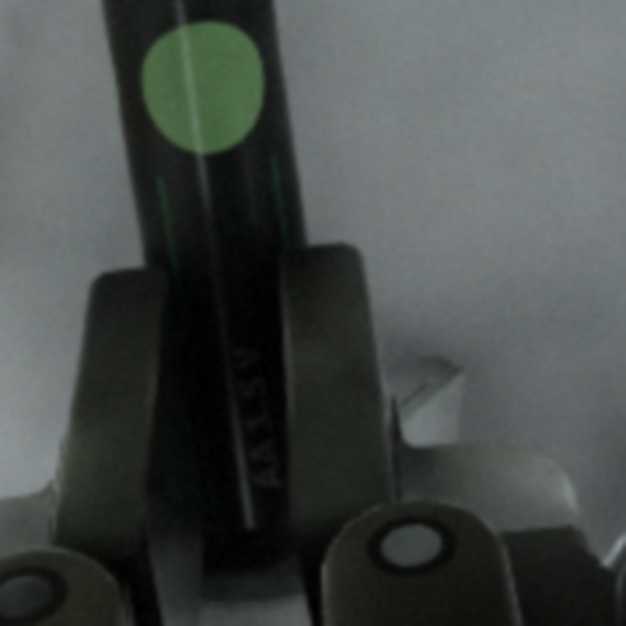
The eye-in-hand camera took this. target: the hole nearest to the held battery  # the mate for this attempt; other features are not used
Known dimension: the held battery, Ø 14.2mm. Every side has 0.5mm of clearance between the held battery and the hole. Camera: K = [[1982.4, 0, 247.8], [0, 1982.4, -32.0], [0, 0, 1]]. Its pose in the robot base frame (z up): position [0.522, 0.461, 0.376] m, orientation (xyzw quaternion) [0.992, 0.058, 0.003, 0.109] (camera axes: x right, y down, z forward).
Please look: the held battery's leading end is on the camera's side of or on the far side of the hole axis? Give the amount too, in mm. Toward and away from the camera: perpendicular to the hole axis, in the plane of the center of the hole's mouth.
0 mm
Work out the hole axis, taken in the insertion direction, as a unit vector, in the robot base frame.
[0.03, -1.00, 0.00]
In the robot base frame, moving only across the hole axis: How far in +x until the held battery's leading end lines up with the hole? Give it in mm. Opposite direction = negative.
-4
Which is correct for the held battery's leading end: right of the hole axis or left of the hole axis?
Right
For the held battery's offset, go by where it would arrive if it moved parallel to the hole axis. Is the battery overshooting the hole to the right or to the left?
right
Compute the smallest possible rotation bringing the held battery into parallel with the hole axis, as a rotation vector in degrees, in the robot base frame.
[-4, 0, -13]
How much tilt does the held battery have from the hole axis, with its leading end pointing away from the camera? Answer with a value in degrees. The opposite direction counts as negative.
4
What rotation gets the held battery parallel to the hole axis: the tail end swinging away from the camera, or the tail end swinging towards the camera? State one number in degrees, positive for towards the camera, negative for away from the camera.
-4
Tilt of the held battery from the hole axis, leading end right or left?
Right
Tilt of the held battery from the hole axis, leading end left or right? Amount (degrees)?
Right, 13°
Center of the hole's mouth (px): (220, 526)
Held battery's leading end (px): (263, 494)
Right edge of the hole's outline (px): (305, 535)
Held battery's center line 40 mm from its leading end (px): (198, 71)
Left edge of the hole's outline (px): (135, 518)
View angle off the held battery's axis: 59°
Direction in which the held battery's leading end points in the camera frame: [0.14, 0.95, 0.27]
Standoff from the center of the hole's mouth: 3 mm
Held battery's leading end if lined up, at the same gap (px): (223, 492)
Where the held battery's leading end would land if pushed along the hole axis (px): (260, 528)
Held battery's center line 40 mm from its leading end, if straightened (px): (304, 60)
